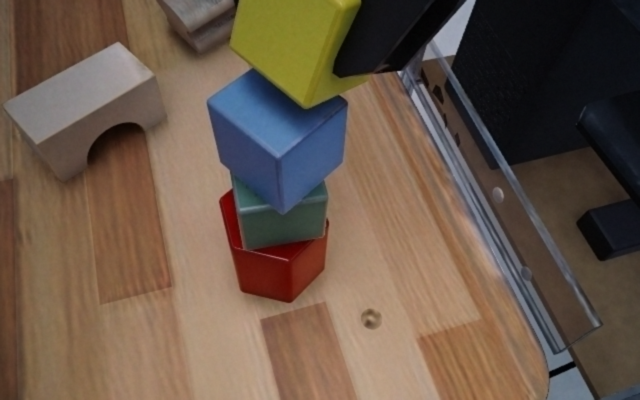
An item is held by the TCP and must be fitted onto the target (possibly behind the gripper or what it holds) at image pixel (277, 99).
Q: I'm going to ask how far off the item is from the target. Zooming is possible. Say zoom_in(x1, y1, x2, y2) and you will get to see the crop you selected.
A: zoom_in(130, 0, 430, 300)
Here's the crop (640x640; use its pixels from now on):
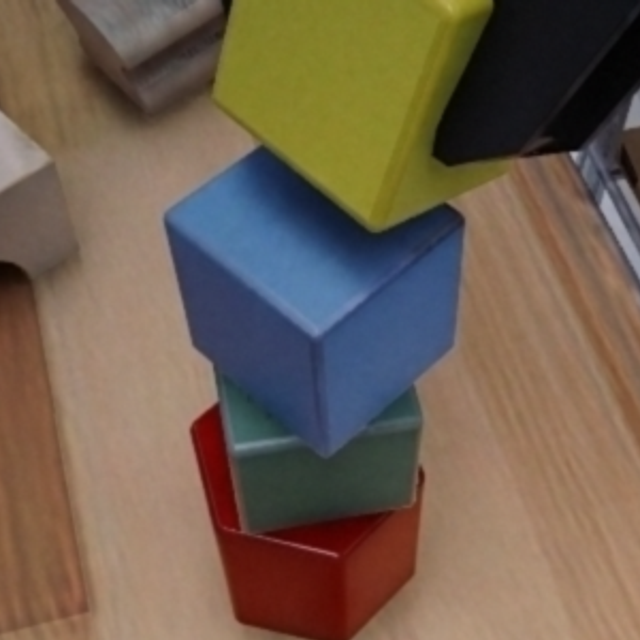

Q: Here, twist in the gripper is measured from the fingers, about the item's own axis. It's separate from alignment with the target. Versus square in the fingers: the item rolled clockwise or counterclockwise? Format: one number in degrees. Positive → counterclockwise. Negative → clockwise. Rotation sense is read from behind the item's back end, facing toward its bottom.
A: -2

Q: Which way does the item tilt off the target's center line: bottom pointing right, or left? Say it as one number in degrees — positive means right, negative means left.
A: -15

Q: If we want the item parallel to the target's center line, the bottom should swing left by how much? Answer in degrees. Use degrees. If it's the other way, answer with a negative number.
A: -15

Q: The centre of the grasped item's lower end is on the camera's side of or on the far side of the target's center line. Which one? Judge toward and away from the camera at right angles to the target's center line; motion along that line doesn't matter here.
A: Far side

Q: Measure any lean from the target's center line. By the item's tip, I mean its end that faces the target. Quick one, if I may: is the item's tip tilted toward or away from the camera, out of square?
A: Toward

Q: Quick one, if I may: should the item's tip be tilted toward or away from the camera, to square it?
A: Away
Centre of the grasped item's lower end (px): (363, 142)
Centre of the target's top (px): (315, 212)
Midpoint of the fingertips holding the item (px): (382, 82)
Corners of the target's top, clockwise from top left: (157, 211), (314, 102), (470, 214), (316, 340)
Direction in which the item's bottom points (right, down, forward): [-0.32, 0.66, 0.68]
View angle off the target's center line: 42 degrees
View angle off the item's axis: 60 degrees
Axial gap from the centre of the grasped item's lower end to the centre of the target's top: 7.6 mm
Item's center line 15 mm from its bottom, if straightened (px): (367, 49)
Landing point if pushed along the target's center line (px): (361, 183)
